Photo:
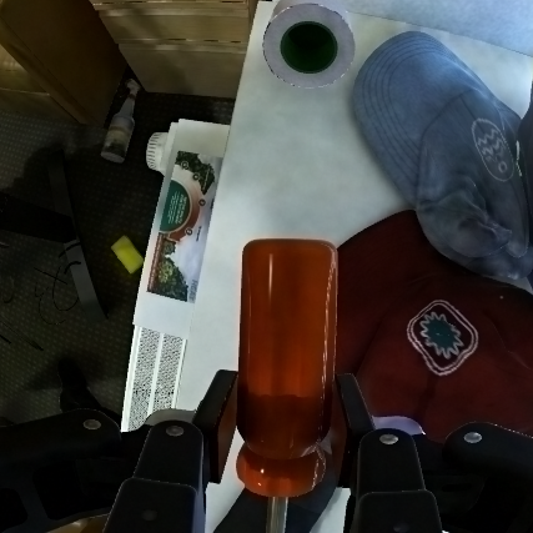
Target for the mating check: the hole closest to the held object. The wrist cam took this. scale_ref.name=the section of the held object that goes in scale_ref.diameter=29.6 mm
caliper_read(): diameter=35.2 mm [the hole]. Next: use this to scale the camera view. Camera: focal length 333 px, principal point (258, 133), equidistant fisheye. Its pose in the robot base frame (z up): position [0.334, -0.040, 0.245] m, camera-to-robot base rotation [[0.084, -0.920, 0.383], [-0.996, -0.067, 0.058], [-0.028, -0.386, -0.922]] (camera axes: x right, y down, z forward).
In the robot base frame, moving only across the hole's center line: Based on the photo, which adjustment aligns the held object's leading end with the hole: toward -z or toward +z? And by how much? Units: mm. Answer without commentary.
0.6 mm -z
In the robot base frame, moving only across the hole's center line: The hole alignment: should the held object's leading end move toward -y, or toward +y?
-y
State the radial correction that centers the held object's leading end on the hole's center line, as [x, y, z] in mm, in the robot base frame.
[-0.5, -2.0, -0.6]
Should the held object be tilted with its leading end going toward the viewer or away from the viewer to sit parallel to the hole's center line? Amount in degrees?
31 degrees away
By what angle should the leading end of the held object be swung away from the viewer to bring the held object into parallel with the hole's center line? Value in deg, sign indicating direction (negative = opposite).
31
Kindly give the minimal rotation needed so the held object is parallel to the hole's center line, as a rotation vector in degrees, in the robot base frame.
[-1, 31, -6]
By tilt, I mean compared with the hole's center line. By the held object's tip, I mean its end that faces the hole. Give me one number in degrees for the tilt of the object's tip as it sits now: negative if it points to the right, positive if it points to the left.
+5°
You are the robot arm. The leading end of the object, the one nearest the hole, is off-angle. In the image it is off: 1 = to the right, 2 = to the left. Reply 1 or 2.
2
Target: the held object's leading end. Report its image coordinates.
(290, 240)
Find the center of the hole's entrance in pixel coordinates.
(308, 48)
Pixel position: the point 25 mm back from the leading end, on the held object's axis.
(288, 318)
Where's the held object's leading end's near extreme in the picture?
(292, 237)
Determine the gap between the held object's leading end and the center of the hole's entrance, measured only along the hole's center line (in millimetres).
151.7
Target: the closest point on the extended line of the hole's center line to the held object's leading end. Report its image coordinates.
(296, 242)
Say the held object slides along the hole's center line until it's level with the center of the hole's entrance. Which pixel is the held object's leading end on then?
(306, 47)
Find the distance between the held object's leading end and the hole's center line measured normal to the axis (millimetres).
2.1
